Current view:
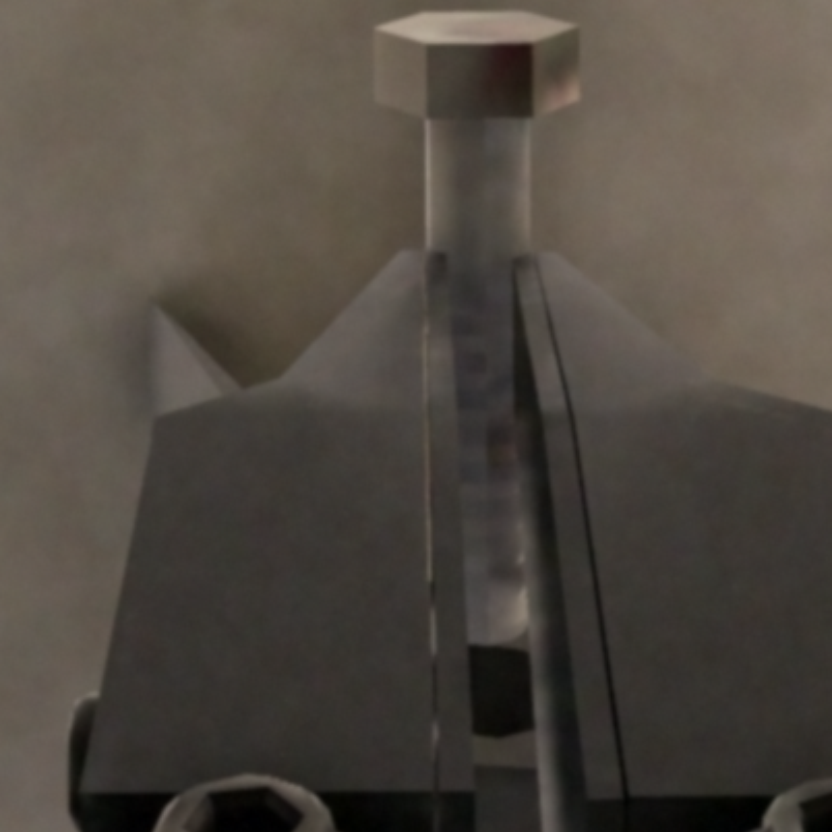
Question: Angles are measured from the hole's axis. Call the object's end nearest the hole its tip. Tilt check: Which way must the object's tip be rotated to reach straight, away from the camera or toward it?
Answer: The tip must be rotated 8° away from the camera.
